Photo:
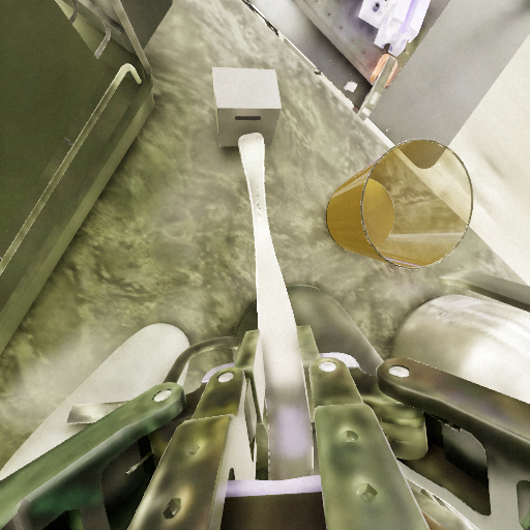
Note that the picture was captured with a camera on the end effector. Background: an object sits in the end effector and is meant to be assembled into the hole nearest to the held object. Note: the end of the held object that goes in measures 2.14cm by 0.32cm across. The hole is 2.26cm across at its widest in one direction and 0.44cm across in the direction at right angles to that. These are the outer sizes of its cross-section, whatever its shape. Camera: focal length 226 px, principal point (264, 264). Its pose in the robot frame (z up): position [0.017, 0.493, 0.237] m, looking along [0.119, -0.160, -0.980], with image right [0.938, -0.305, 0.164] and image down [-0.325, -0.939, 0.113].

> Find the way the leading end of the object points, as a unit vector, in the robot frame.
[0.24, 0.78, -0.58]
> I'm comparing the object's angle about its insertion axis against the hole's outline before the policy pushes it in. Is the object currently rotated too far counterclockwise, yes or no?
Yes.
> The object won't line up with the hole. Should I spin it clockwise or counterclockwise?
Spin it 14° clockwise.
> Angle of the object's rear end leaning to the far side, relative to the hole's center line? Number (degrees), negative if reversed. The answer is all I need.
-20
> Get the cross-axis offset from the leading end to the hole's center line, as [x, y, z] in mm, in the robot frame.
[0.0, 0.7, 2.5]
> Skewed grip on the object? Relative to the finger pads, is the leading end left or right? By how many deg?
1 deg left
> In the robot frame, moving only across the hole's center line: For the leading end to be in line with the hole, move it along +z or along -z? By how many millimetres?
2.5 mm +z
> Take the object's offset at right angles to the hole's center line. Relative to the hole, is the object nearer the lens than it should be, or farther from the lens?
Farther
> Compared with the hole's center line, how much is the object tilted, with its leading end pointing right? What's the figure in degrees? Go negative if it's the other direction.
0
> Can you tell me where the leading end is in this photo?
(250, 134)
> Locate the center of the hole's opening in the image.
(248, 118)
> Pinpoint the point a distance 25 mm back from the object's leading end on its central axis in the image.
(252, 153)
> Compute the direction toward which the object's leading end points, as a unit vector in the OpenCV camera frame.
[-0.11, -0.87, 0.48]
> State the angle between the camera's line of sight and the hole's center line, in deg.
48
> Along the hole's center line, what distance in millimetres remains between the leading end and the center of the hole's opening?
13.5 mm
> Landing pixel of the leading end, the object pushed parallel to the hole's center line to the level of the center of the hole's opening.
(248, 120)
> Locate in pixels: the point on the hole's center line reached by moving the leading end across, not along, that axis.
(250, 132)
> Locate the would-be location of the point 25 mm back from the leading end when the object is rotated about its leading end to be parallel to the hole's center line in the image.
(253, 161)
